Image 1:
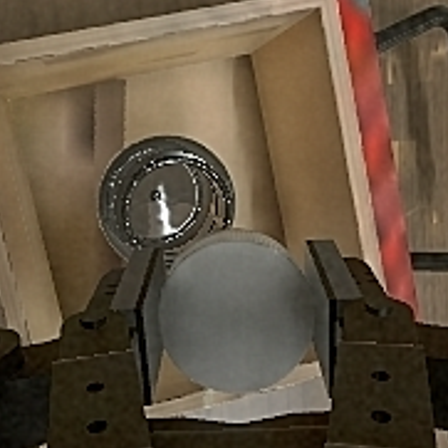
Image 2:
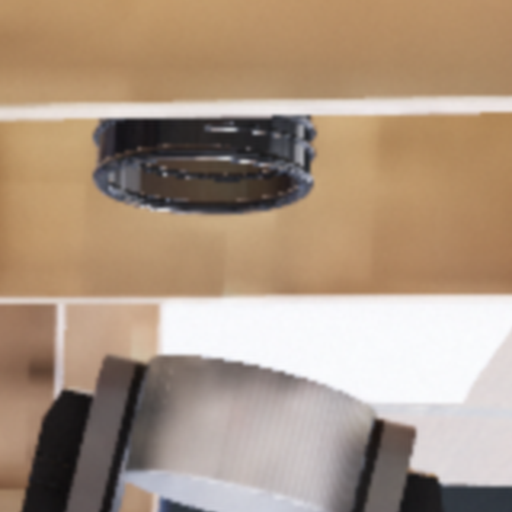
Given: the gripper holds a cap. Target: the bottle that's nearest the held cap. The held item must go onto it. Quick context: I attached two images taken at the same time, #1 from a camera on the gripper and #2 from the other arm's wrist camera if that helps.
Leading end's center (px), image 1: (235, 298)
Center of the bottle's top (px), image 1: (178, 212)
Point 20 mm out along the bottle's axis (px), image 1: (187, 219)
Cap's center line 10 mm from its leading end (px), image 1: (235, 308)
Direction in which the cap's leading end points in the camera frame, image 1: [0.04, -0.12, 0.99]
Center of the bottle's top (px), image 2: (202, 188)
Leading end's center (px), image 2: (262, 388)
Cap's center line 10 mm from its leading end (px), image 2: (247, 450)
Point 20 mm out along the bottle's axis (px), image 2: (198, 323)
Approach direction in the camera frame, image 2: [0.03, -1.00, 0.02]
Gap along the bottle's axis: 25.5 mm
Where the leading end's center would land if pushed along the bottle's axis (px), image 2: (267, 225)
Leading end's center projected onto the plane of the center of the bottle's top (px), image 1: (217, 279)

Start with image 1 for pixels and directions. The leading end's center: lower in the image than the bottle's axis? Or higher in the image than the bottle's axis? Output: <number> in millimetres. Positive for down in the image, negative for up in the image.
20.1

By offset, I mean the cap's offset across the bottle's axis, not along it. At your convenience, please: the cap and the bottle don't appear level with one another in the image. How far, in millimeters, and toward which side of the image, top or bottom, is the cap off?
Toward the bottom, 20.1 mm

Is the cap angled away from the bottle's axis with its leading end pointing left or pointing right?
Right

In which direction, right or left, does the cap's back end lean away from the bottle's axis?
Left

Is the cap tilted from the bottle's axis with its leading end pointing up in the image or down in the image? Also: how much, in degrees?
1° up

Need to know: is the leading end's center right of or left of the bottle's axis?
Right

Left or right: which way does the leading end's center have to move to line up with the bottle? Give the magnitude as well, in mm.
11.5 mm left
